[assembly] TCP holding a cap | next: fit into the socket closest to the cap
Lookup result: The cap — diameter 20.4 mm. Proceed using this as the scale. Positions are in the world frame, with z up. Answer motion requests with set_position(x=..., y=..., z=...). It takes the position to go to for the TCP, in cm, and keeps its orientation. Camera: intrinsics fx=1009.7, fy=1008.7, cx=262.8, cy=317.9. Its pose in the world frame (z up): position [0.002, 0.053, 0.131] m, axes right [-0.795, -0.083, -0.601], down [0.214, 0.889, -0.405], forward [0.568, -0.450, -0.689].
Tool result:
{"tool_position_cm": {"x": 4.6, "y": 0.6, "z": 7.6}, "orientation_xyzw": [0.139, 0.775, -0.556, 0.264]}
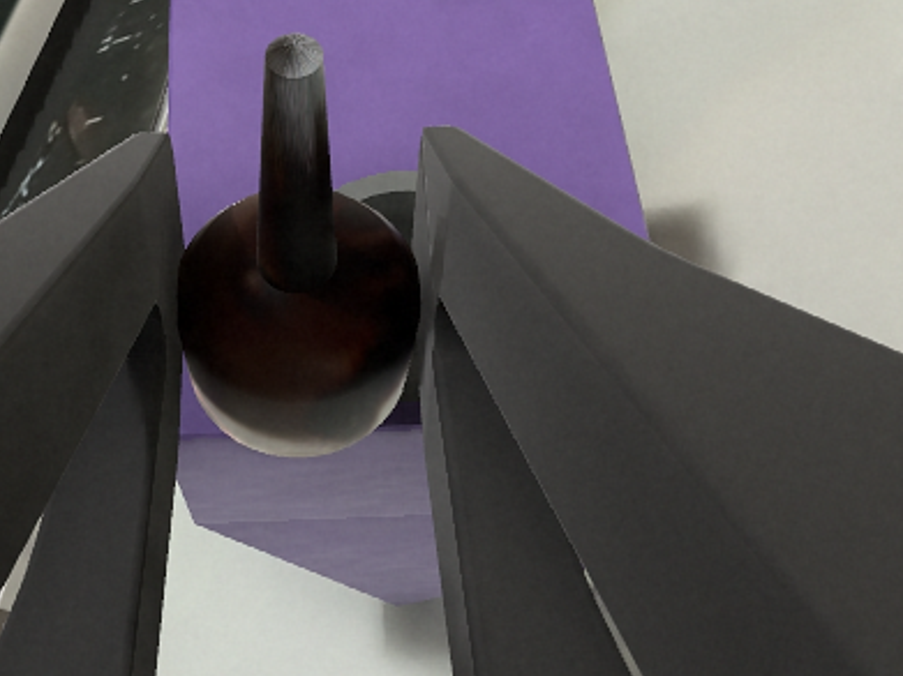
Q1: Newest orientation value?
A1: [0.139, 0.775, -0.556, 0.264]
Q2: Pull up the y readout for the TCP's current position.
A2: 0.6
